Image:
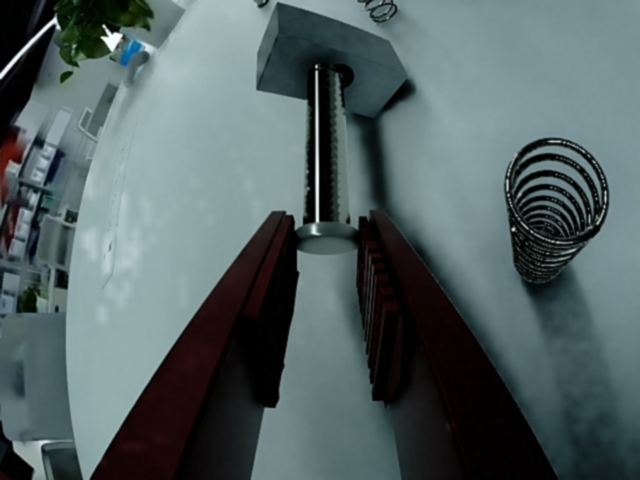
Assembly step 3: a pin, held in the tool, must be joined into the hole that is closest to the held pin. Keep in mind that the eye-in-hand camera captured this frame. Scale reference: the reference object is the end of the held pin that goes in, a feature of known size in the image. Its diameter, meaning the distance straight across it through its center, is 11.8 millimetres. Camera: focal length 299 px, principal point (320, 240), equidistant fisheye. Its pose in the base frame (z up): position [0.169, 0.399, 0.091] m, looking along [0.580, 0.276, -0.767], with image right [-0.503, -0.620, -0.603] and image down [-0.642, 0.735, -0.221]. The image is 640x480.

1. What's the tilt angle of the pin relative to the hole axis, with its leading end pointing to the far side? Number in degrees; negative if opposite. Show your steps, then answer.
Leading end at (325, 75)
50 mm back along its center line: (326, 210)
If it were straight, that would be at (352, 203)
The difference has a component of 3.5 px to the far side
At about 1.86 px/mm, that's 3.5 / 1.86 = 1.9 mm
Its rear end leans asin(1.9 / 50) = 2° that way, so its leading end points to the near side
Final answer: -2

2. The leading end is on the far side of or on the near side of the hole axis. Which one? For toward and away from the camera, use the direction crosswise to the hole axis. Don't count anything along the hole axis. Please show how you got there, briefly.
Leading end at (325, 75), hole at (336, 77)
Gap along the axis ≈ 2.5 mm
Pushed straight in, it lands at (324, 71)
Its miss has a component of 8.8 px to the near side
Scale that way ≈ 2.18 px/mm
Offset = 8.8 / 2.18 = 4.0 mm
Final answer: near side

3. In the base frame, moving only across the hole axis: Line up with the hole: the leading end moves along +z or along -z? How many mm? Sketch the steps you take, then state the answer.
Move right ≈ 3.8 mm, along [-0.46, -0.78, -0.42]
Move to the far side ≈ 4.0 mm, along [0.21, 0.37, -0.91]
z: 3.8 × -0.42 + 4.0 × -0.91 = -5.2 mm
Final answer: -z, 5.2 mm

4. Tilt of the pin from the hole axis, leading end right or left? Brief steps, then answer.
Leading end at (325, 75)
50 mm back along its center line: (326, 210)
If it were straight, that would be at (352, 203)
The difference has a component of 27.2 px left
At about 4.04 px/mm, that's 27.2 / 4.04 = 6.7 mm
Its rear end leans asin(6.7 / 50) = 8° that way, so its leading end points right
Final answer: right

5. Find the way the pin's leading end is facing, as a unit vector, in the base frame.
[0.79, -0.62, -0.02]

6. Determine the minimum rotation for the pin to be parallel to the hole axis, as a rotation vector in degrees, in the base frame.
[-1, -1, 8]

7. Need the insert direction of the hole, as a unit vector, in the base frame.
[0.86, -0.50, 0.00]

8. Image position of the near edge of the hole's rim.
(333, 64)

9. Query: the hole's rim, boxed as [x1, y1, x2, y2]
[319, 64, 354, 90]

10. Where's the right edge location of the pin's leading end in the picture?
(342, 73)

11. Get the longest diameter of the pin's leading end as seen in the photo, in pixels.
35 px

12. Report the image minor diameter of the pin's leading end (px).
25 px

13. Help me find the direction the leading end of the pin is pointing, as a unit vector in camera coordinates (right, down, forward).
[0.00, -0.95, 0.30]
